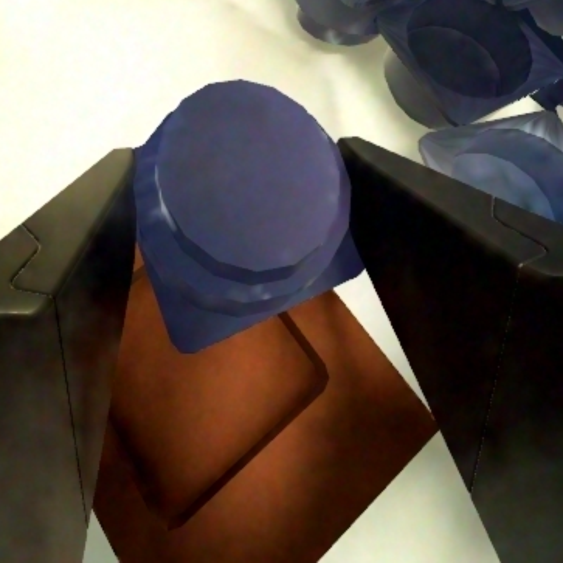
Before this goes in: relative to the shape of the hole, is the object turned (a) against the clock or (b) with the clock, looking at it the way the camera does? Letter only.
b
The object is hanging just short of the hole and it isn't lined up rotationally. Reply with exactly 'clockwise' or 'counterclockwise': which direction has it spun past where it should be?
clockwise
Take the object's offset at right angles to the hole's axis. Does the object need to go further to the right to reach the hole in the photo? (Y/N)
N
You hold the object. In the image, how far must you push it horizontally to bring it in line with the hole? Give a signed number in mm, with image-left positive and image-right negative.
+8.5 mm
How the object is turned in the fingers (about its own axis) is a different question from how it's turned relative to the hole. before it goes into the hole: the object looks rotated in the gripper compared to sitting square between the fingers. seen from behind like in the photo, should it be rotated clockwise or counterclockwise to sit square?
clockwise
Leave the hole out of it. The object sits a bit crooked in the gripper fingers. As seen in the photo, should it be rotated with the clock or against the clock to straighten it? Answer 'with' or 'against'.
with
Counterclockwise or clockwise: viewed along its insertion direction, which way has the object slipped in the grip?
It has slipped counterclockwise in the grip.
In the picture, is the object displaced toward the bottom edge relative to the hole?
No
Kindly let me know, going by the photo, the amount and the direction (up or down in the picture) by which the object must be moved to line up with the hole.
Down, 26.6 mm
